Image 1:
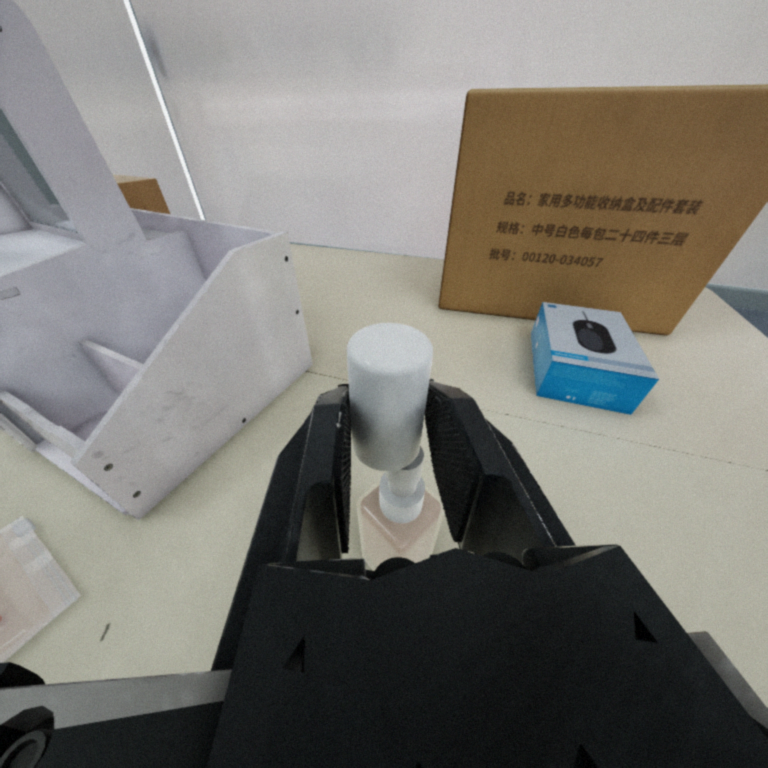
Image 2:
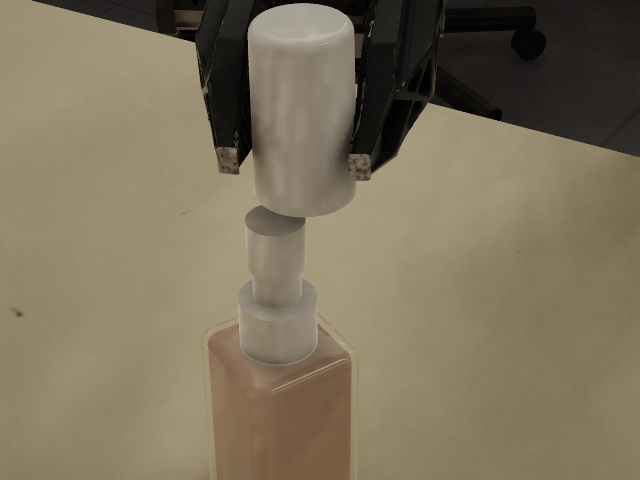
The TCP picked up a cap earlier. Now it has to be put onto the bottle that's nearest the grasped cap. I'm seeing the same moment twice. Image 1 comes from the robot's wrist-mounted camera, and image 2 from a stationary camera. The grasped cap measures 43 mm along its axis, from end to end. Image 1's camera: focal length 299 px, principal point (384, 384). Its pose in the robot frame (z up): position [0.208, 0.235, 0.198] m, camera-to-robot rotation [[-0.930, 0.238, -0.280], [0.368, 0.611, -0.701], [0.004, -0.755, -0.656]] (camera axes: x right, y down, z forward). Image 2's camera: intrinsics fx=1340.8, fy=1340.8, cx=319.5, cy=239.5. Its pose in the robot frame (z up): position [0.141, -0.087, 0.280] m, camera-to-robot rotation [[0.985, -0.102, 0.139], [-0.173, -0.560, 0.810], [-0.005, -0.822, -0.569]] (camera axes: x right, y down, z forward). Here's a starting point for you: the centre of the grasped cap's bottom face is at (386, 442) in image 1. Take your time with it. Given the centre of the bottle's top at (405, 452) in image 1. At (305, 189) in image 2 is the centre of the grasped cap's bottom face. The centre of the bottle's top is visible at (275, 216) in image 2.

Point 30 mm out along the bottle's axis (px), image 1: (409, 393)
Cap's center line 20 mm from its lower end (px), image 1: (387, 402)
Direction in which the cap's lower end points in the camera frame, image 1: [-0.02, 0.75, 0.66]
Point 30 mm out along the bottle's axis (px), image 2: (271, 104)
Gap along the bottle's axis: 7.5 mm
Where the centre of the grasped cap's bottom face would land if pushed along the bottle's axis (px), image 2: (306, 216)
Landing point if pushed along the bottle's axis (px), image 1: (386, 455)

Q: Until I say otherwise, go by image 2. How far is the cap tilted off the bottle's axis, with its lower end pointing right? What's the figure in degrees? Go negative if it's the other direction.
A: 1

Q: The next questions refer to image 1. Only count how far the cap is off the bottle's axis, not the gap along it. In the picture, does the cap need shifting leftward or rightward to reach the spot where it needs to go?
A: It needs shifting rightward.

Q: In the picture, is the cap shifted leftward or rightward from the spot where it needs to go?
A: It's shifted leftward.
